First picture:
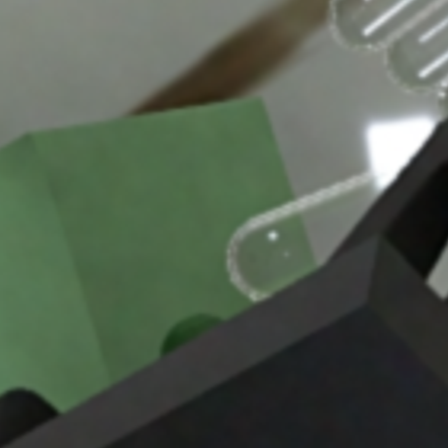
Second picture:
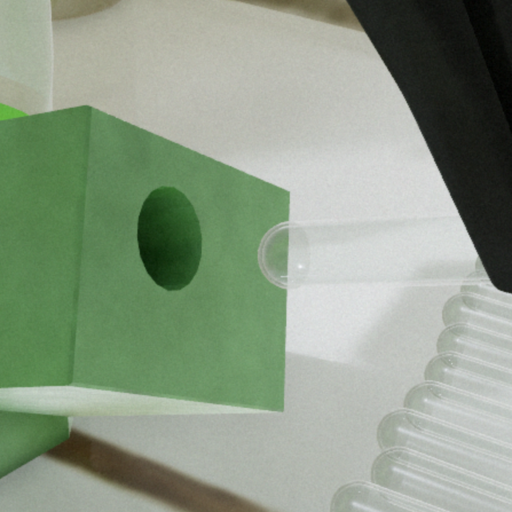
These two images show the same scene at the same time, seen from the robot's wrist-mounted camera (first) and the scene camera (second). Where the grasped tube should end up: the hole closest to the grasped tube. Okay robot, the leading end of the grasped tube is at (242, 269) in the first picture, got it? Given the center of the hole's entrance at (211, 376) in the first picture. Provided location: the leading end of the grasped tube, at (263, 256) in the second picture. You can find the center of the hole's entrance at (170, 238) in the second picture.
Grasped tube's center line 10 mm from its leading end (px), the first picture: (294, 250)
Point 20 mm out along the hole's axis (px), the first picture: (307, 341)
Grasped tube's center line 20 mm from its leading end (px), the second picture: (367, 252)
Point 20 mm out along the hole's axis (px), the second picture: (274, 227)
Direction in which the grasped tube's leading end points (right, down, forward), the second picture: [-0.86, 0.06, 0.51]
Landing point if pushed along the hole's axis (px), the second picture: (212, 261)
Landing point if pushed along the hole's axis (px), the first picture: (194, 290)
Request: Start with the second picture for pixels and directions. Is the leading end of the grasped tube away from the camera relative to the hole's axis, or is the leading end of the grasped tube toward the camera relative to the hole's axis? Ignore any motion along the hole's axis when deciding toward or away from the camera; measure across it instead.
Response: Away
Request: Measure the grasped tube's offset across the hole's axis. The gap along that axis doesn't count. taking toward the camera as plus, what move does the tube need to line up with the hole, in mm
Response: +11.1 mm
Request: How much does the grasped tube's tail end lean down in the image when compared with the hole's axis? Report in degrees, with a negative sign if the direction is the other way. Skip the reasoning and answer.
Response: 2.4
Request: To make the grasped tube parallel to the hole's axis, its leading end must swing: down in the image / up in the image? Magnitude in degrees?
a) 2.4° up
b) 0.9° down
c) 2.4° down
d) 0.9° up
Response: c
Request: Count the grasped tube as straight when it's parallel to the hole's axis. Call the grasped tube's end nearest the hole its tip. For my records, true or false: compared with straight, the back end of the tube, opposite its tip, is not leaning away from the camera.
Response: True
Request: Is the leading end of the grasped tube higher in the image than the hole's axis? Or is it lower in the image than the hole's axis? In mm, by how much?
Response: 4.6 mm lower
